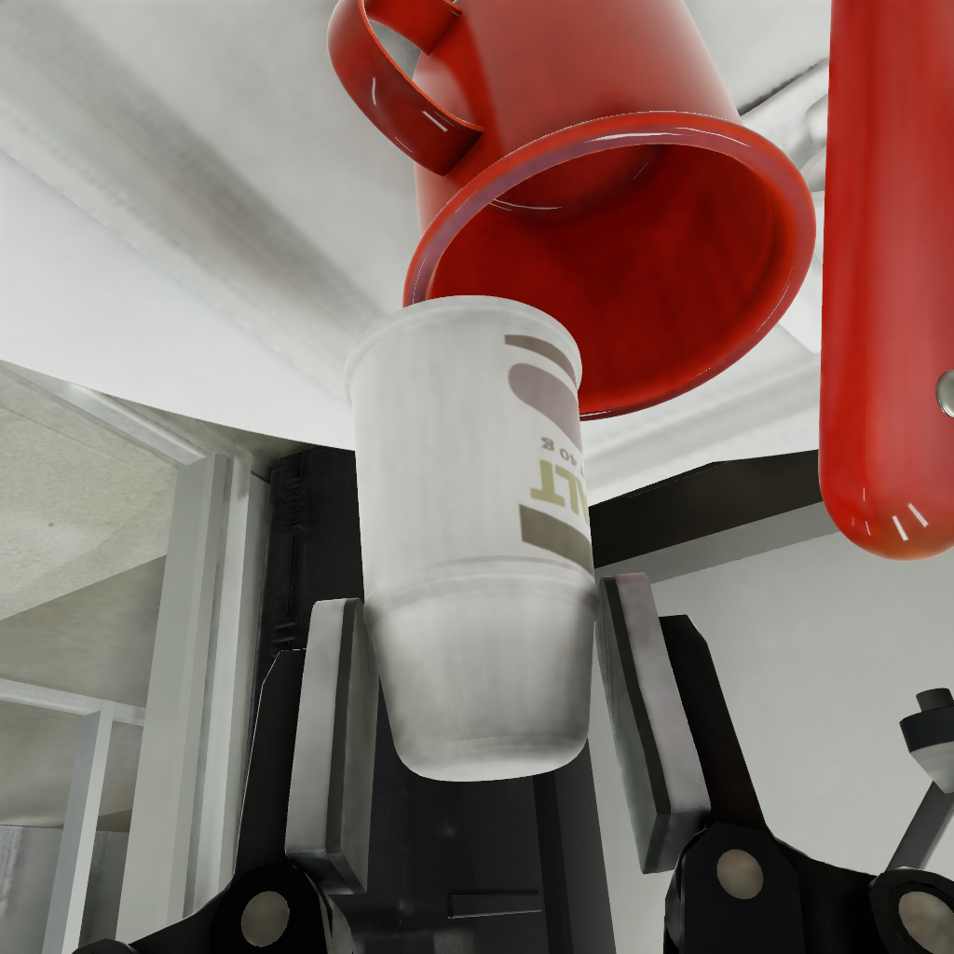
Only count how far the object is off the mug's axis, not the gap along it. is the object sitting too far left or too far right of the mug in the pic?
too far left
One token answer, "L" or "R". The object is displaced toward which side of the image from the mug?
L
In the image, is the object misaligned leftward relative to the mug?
Yes
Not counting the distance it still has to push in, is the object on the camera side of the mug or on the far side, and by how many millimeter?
On the camera side, 17.8 mm.
